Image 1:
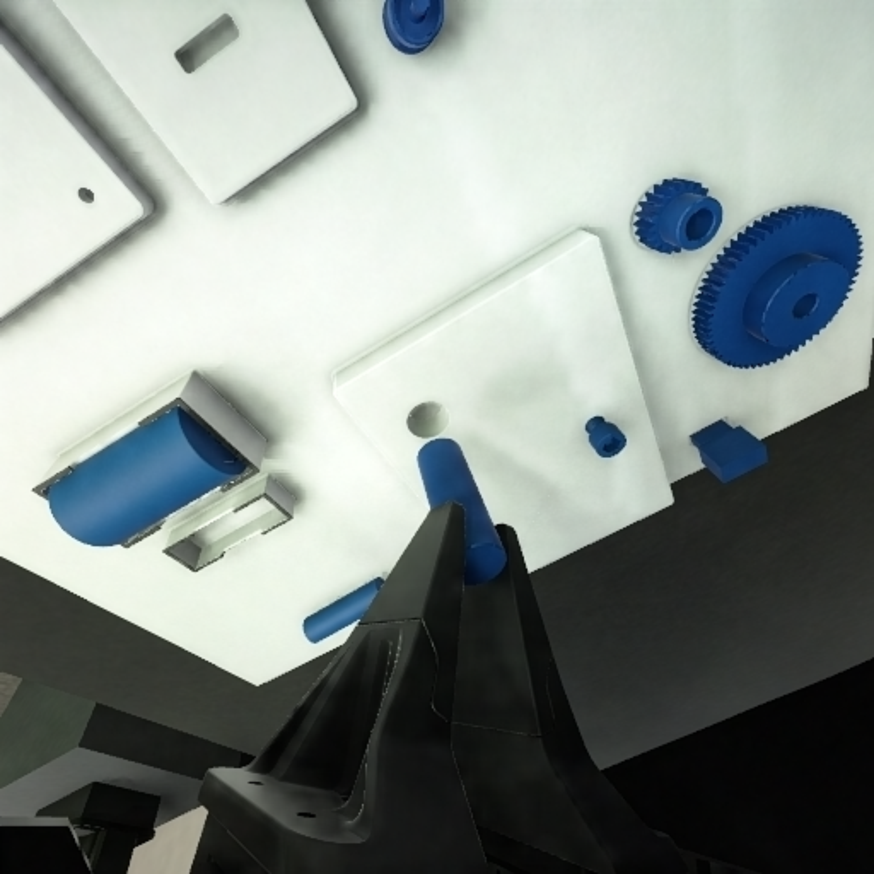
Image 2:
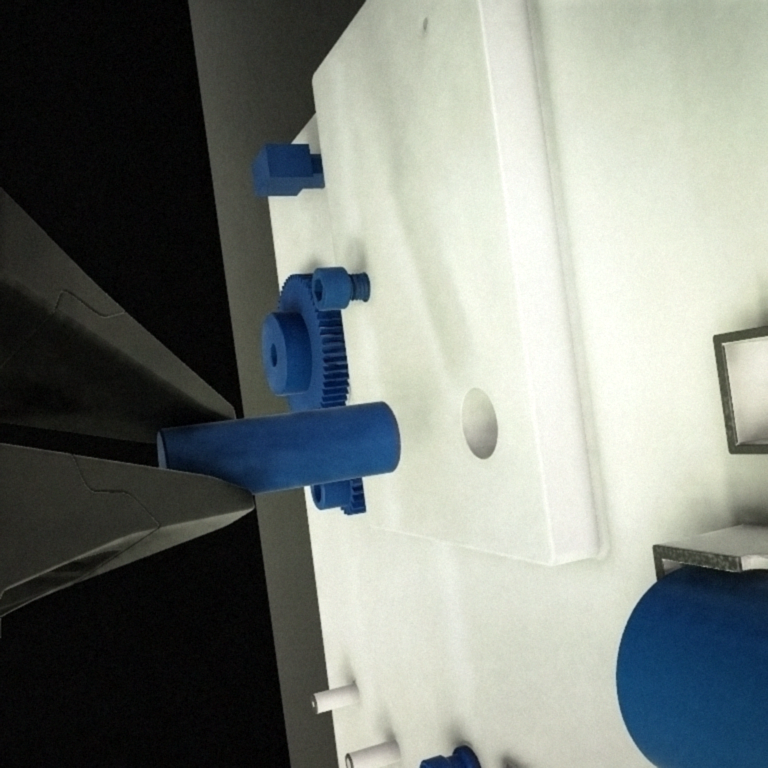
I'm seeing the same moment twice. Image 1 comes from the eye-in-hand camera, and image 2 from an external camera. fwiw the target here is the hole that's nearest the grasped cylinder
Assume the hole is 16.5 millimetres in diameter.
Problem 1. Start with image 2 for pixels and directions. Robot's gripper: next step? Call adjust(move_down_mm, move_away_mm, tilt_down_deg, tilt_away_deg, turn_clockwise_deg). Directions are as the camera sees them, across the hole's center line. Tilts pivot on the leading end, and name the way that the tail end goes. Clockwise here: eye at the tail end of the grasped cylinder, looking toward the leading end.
adjust(-0.1, -0.1, 0, -2, 0)
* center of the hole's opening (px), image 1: (428, 420)
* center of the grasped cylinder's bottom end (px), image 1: (439, 456)
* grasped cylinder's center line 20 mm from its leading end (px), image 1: (452, 493)
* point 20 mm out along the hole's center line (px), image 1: (437, 450)
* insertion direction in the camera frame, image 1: [-0.17, -0.57, 0.80]
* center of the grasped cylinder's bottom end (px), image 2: (387, 436)
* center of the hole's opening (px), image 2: (478, 423)
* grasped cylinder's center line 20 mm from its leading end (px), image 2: (301, 448)
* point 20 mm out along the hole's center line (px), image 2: (401, 434)
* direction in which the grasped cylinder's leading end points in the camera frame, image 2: [0.93, -0.11, 0.36]
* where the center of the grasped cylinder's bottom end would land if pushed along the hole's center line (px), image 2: (477, 423)
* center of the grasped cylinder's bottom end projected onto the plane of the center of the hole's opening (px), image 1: (428, 420)
